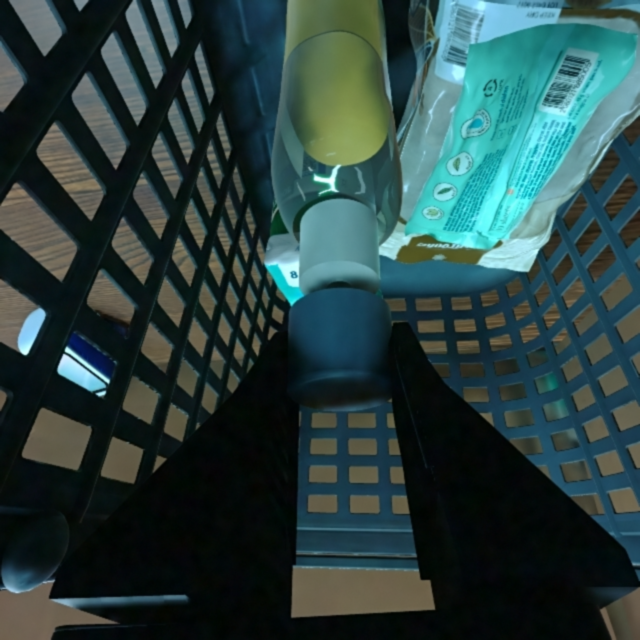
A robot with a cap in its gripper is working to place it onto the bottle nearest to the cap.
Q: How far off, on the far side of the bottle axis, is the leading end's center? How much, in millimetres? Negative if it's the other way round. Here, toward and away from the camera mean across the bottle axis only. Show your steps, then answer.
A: Leading end at (339, 316), bottle at (339, 288)
Gap along the axis ≈ 8.6 mm
Pushed straight on, it lands at (339, 293)
Its miss has a component of 5.4 px further from the camera
Scale that way ≈ 1.68 px/mm
Offset = 5.4 / 1.68 = 3.2 mm
So: +3.2

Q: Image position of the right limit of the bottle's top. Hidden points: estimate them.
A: (380, 287)

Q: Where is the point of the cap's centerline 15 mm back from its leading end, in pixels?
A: (340, 359)

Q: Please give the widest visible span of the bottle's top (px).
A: 83

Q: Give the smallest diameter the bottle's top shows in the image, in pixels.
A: 45

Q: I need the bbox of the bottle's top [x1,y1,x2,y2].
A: [298, 263, 380, 308]

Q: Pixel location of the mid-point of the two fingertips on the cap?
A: (341, 341)

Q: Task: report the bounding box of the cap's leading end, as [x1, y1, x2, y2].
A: [289, 287, 390, 339]

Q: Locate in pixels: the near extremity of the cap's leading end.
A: (339, 287)

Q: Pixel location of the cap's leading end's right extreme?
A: (390, 315)

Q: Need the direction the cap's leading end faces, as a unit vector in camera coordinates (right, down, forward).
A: [0.00, -0.87, 0.50]
